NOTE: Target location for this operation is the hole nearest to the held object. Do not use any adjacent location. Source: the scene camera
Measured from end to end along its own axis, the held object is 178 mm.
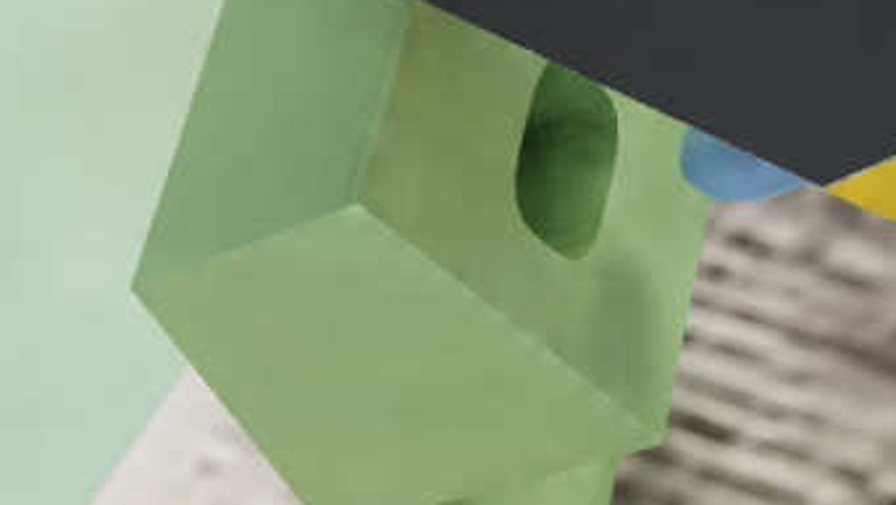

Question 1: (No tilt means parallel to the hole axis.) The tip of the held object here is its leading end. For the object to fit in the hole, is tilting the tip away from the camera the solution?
Yes
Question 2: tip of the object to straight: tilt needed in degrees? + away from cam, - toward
+12.8°
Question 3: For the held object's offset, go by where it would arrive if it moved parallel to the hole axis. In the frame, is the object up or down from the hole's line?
It's down from the line in the frame.
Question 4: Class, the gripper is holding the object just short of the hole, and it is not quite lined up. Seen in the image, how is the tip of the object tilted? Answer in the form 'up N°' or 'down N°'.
down 8.5°
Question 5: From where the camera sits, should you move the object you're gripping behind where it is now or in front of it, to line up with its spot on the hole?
In front
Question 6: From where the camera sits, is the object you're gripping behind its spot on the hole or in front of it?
Behind
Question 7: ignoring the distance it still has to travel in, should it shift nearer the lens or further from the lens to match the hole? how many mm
nearer the lens, 5 mm
